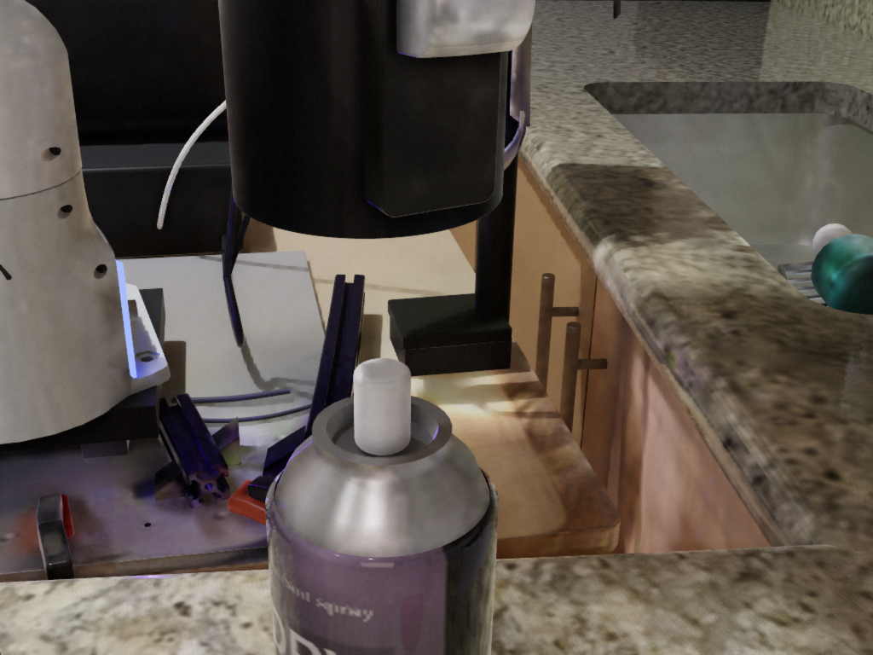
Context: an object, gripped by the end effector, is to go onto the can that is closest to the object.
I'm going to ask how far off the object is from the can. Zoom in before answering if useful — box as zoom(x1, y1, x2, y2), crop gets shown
zoom(200, 90, 600, 490)
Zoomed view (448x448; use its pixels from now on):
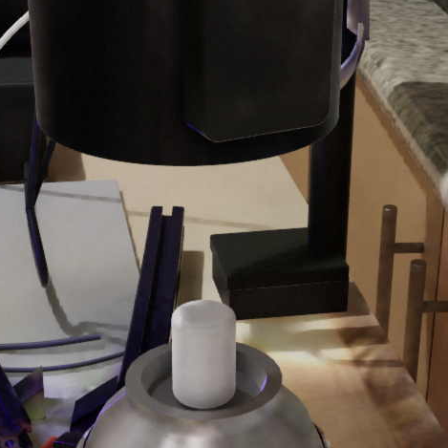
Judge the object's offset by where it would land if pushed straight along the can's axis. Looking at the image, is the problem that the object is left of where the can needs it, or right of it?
It's left of it.
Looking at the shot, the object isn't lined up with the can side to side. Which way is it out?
Left
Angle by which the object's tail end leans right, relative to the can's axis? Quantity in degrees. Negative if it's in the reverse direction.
-0.3
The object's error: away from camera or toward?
Away from the camera.
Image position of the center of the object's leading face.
(189, 113)
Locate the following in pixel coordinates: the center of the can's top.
(203, 311)
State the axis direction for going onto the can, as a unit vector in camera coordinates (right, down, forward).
[-0.02, 0.90, 0.43]
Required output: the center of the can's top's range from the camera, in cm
21.5 cm
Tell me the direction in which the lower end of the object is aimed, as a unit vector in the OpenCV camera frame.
[-0.02, 0.90, 0.44]
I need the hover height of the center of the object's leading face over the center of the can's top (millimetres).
38.2
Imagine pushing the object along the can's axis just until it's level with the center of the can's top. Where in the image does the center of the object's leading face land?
(190, 309)
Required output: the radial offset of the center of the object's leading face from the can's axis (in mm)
2.6
